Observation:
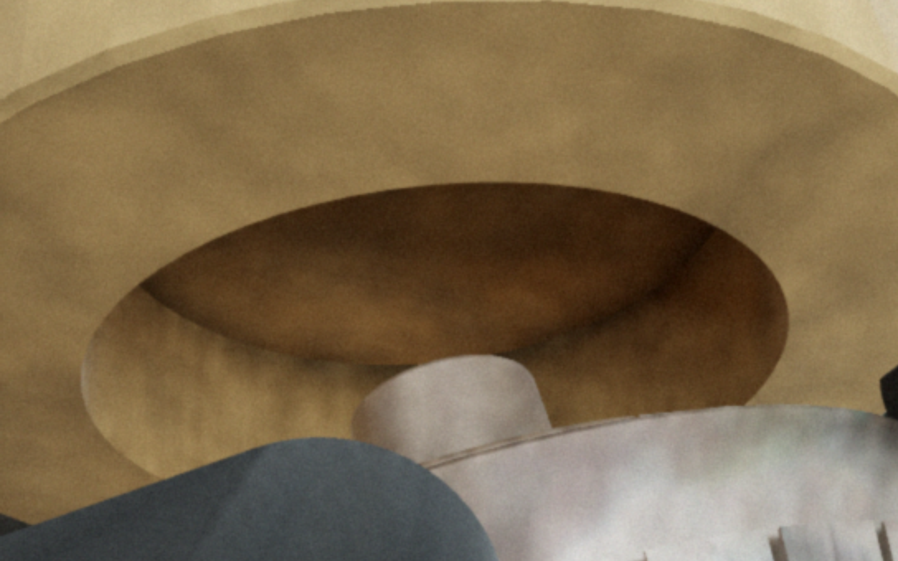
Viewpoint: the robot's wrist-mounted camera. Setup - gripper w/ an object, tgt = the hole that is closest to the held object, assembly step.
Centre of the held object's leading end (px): (442, 404)
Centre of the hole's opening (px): (446, 390)
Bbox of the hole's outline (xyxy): [80, 183, 788, 518]
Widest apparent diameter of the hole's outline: 711 px
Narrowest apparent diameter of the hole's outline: 329 px
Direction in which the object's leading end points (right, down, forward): [-0.28, -0.81, 0.51]
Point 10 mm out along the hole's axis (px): (455, 476)
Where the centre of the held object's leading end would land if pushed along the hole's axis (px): (438, 366)
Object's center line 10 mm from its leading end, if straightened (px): (452, 497)

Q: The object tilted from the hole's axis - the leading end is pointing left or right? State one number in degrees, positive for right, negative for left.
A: -9

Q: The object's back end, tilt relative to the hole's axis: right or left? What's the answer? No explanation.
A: Right

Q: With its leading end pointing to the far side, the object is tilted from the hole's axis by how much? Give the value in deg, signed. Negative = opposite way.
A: +2

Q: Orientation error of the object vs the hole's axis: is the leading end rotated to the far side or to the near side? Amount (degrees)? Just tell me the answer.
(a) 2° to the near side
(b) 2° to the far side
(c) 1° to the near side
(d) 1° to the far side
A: b

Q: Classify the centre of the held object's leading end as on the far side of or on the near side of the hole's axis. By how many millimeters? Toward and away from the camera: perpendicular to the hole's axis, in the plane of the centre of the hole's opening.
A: Near side, 6 mm
